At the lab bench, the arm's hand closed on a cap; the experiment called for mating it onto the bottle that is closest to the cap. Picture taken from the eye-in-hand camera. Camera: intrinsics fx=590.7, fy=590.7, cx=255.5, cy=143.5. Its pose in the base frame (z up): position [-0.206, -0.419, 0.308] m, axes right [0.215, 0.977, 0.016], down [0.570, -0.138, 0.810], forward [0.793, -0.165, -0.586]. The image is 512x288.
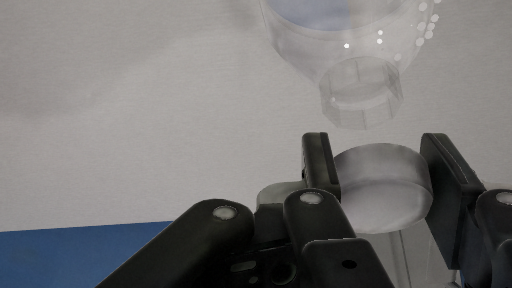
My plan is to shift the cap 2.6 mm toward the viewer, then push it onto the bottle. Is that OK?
Yes. It's already straight, so go ahead.
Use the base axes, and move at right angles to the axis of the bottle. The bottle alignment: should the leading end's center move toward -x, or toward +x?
-x
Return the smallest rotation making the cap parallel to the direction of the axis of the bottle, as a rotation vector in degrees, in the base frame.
[-1, 1, 0]
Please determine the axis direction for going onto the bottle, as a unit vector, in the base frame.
[0.00, 0.00, -1.00]
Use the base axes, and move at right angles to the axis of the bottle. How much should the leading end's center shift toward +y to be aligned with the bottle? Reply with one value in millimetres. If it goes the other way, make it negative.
-0.3
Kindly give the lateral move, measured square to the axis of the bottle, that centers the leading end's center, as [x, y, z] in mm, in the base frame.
[-2.6, -0.3, 0.0]
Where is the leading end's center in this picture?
(373, 172)
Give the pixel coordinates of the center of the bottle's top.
(362, 106)
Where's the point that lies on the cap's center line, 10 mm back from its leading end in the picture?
(377, 203)
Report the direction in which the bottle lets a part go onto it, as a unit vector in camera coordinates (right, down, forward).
[-0.02, -0.81, 0.59]
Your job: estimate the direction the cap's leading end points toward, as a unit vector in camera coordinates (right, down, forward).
[0.01, -0.80, 0.60]
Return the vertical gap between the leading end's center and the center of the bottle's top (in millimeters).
21.9 mm
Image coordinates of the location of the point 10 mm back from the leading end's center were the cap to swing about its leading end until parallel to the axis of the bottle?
(378, 203)
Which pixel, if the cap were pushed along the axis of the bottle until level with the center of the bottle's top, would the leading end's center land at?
(364, 112)
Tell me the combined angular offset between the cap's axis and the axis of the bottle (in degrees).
1.6°
